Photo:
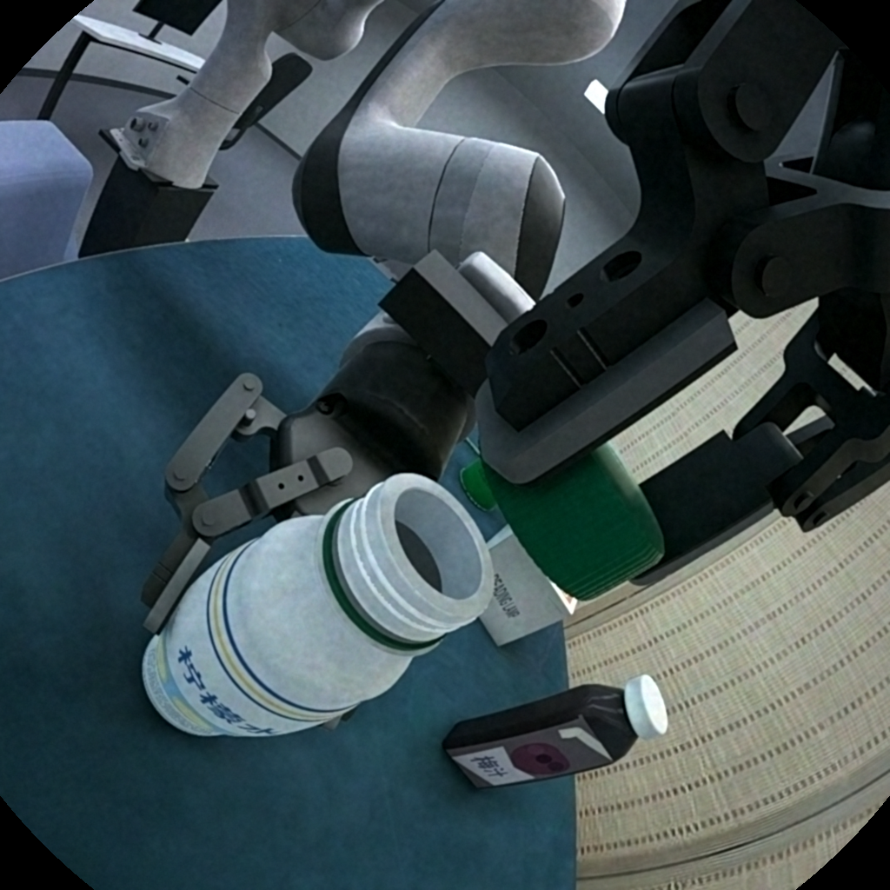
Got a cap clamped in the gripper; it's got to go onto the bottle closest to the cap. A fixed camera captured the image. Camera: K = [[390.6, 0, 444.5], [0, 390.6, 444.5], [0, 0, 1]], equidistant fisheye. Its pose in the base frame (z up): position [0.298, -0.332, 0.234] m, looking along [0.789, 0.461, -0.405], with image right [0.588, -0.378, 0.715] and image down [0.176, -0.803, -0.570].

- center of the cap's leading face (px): (544, 508)
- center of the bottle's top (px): (443, 541)
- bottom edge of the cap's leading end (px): (596, 592)
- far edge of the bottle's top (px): (476, 523)
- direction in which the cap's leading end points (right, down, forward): [-0.72, 0.56, 0.40]
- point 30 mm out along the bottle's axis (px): (564, 460)
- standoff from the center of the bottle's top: 20 mm
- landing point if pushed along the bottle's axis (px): (473, 552)

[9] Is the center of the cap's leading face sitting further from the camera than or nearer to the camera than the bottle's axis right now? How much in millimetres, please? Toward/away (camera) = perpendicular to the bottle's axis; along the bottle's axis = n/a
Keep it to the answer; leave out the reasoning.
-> further, 8 mm

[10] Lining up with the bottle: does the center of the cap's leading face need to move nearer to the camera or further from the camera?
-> nearer

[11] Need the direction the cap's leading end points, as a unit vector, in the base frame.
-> [-0.01, 0.00, -1.00]

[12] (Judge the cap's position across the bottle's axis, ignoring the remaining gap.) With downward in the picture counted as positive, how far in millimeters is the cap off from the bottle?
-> +6 mm

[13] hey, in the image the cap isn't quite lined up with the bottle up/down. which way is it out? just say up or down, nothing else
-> down

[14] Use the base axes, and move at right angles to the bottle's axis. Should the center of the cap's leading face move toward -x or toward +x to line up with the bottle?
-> -x

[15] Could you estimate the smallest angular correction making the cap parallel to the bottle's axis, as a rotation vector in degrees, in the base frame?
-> [0, 0, 0]

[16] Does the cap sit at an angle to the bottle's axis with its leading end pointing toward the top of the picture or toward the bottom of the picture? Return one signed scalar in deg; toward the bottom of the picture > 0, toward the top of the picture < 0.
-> 0
